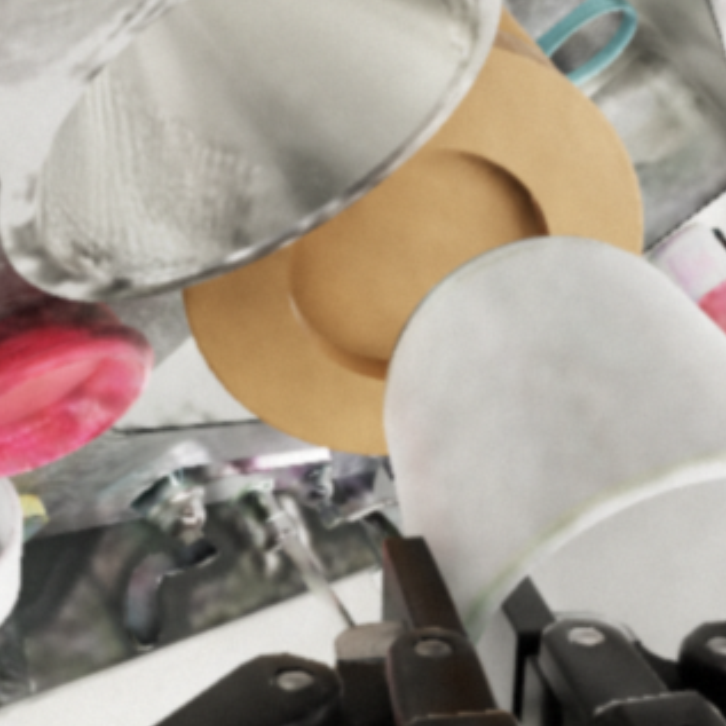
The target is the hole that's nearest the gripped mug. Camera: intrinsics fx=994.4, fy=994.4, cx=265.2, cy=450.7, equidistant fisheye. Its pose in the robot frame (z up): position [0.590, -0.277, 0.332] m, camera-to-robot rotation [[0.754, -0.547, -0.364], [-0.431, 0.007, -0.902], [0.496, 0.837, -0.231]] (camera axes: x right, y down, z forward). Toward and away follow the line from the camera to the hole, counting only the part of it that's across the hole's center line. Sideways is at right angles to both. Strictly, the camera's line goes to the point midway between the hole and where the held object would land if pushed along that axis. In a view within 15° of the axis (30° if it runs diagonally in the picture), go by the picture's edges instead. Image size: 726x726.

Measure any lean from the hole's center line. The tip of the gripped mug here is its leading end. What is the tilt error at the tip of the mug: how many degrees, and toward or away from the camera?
6.1° away from the camera
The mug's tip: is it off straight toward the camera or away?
Away, by 6.1°.
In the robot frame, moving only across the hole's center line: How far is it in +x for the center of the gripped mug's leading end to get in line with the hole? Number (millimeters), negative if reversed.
-16.3
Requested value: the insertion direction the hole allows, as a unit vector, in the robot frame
[0.00, -0.65, -0.76]
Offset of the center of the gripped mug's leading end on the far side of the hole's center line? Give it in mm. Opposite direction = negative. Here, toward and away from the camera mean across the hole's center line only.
-7.2
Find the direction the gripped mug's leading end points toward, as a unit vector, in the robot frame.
[-0.02, -0.73, -0.69]
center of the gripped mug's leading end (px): (538,377)
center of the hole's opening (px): (422,272)
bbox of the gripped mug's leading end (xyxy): [385, 233, 682, 502]
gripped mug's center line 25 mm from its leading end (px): (570,438)
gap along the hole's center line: 72.7 mm
